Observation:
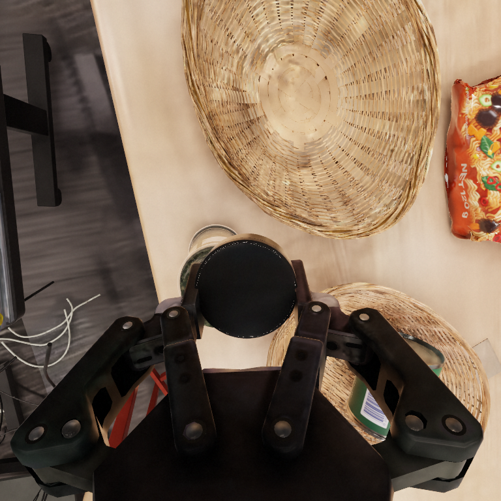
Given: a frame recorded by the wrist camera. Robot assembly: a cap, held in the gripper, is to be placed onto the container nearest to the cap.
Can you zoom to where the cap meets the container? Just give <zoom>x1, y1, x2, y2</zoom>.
<zoom>140, 160, 370, 390</zoom>
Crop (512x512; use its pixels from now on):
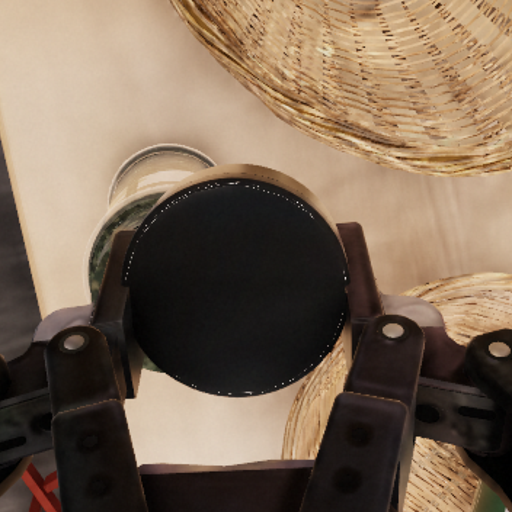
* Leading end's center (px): (239, 266)
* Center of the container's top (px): (173, 297)
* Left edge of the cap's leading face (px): (137, 280)
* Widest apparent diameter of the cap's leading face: 209 px
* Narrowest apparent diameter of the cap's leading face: 199 px
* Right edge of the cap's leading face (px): (343, 251)
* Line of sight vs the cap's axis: 17°
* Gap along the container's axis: 11 mm
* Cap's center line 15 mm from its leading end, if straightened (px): (246, 285)
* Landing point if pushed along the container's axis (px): (235, 253)

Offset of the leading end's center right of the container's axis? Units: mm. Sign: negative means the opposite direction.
+17

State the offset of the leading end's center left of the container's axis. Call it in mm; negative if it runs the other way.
-17

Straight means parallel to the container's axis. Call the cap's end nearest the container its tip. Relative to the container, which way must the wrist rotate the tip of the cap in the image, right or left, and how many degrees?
Left, 9 degrees

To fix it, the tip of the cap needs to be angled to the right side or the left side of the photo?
It needs to be angled to the left side.

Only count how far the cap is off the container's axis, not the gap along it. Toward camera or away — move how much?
9 mm away from the camera.

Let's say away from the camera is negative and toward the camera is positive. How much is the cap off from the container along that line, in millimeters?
+9 mm
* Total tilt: 9°
